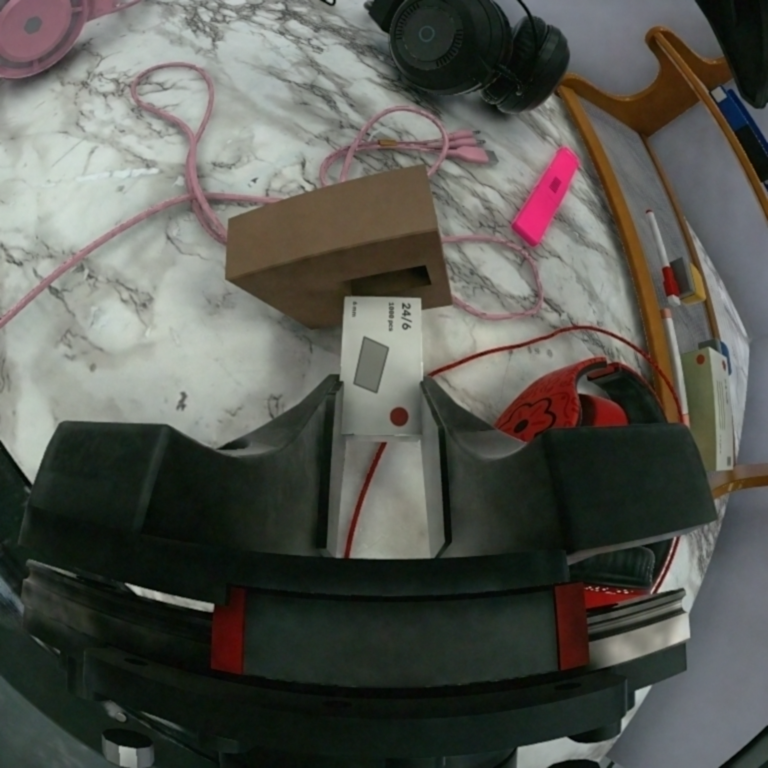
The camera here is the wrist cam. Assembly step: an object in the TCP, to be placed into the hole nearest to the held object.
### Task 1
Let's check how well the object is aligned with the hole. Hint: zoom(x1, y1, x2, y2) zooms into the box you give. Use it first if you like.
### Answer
zoom(240, 240, 480, 480)
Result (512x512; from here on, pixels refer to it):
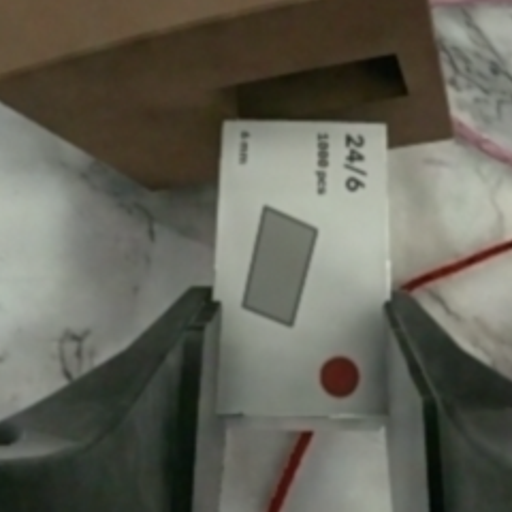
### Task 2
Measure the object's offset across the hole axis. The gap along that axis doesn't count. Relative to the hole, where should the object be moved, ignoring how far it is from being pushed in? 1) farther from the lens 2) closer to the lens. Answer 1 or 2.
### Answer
2
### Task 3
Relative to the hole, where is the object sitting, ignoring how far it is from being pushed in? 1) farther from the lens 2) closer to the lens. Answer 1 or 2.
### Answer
1
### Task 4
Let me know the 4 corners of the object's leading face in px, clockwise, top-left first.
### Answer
[223, 119], [386, 123], [377, 161], [228, 158]
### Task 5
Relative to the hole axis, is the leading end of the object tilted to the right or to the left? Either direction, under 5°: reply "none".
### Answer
right
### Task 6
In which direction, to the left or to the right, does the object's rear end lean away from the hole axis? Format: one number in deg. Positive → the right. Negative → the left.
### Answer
-7
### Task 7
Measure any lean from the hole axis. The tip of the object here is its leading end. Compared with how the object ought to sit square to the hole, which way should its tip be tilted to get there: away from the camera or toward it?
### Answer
Toward it
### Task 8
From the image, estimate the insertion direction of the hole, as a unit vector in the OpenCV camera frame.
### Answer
[-0.11, -0.98, 0.14]
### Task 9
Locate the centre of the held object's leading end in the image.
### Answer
[304, 140]
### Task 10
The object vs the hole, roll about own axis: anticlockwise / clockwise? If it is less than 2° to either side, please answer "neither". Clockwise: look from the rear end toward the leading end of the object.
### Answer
clockwise
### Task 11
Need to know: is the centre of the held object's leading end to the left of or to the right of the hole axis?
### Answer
left
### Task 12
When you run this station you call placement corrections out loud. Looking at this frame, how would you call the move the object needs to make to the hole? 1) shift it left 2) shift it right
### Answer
2
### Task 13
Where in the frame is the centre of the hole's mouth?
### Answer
[310, 92]
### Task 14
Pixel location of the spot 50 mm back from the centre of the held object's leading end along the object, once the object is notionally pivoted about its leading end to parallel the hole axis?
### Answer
[333, 400]
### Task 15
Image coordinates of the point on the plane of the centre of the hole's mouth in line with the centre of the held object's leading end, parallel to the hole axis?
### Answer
[301, 113]
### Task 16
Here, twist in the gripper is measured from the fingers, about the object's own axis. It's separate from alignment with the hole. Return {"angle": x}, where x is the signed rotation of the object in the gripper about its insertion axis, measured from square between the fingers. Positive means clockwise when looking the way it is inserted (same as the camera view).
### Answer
{"angle": 2}
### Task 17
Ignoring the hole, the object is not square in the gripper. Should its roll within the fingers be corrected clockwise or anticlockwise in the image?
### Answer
Anticlockwise
